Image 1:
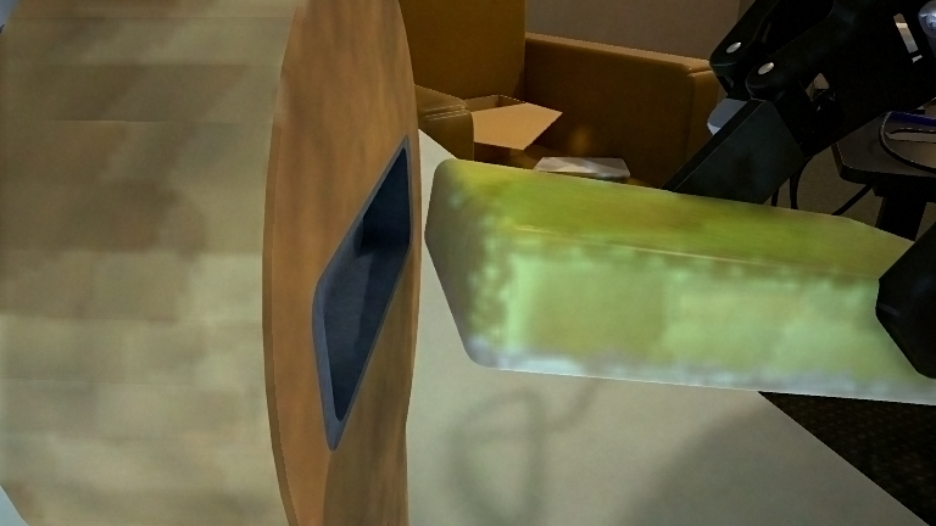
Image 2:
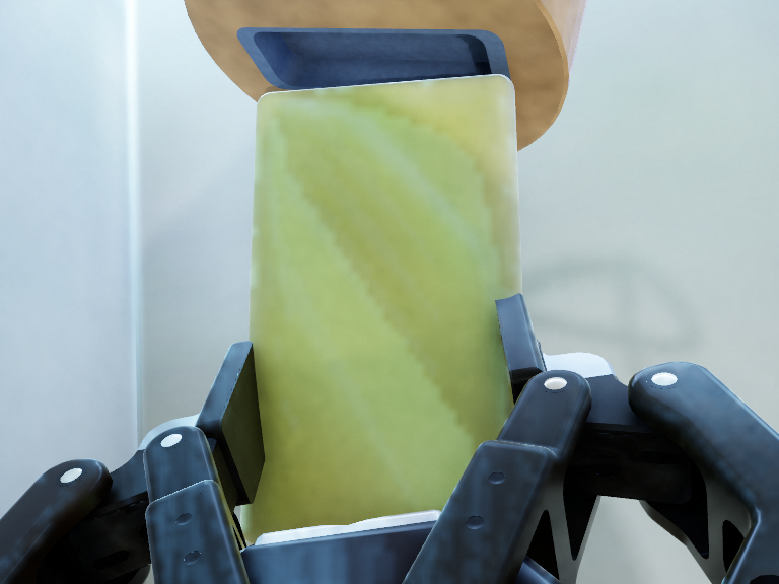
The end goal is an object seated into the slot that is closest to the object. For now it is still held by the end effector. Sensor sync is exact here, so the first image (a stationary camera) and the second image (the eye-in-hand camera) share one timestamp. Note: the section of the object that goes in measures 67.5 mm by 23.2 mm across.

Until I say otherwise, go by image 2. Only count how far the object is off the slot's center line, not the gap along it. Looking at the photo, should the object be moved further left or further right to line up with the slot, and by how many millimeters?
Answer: Further left, 6.9 mm
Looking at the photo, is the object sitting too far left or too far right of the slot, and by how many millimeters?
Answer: Too far right, 6.9 mm
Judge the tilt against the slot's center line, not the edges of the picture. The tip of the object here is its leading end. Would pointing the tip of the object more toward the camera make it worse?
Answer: Yes
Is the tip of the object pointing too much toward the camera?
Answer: Yes
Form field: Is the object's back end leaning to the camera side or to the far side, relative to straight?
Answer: The back end leans 4° to the far side.
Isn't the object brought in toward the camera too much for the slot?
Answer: Yes
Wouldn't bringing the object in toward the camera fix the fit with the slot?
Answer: No
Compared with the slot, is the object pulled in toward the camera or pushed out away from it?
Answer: Pulled in
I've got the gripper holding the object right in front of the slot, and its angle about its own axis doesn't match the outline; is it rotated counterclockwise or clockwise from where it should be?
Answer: It's rotated 9° clockwise from where it should be.
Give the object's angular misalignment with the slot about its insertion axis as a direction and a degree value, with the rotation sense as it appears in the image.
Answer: clockwise 9 deg
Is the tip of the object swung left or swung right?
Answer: It's swung left.
